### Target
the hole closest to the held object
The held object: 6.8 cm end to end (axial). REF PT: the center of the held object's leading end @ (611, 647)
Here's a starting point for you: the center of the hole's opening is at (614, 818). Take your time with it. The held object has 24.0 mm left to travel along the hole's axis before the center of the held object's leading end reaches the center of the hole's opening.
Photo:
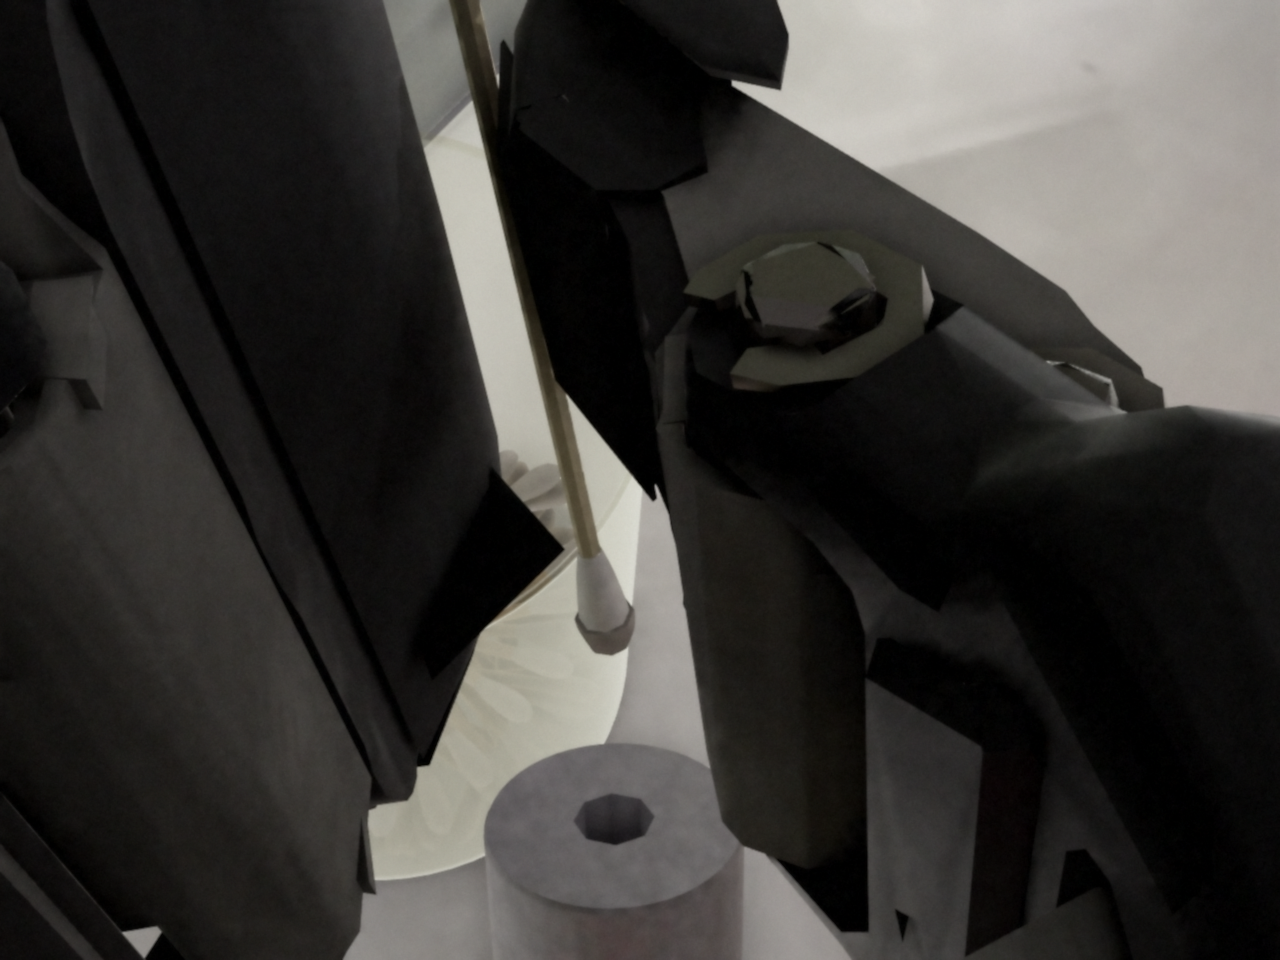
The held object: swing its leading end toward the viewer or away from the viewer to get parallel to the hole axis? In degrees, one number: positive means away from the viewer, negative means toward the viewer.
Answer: -15.4
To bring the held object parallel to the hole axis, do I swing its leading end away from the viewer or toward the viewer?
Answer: Toward
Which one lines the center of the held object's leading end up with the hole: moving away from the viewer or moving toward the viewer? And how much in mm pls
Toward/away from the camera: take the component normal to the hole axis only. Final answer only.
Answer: 4.2 mm away
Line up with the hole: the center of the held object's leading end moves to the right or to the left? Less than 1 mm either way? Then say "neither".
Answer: neither
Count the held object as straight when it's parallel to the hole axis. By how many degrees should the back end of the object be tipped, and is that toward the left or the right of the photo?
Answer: 7.7°, toward the right.
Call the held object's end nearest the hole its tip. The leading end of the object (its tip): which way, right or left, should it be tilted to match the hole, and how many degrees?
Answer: Left, 7.7°
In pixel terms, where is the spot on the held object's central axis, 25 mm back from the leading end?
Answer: (566, 449)
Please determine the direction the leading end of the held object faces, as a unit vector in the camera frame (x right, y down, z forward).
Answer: [0.14, 0.76, 0.64]
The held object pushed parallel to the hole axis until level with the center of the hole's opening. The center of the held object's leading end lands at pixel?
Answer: (617, 844)
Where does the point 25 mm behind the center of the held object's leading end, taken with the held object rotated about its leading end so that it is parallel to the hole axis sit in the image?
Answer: (604, 407)
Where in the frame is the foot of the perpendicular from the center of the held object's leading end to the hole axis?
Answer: (607, 625)
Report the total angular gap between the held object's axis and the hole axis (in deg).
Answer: 17.1
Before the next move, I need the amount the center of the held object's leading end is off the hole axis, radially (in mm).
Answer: 4.2
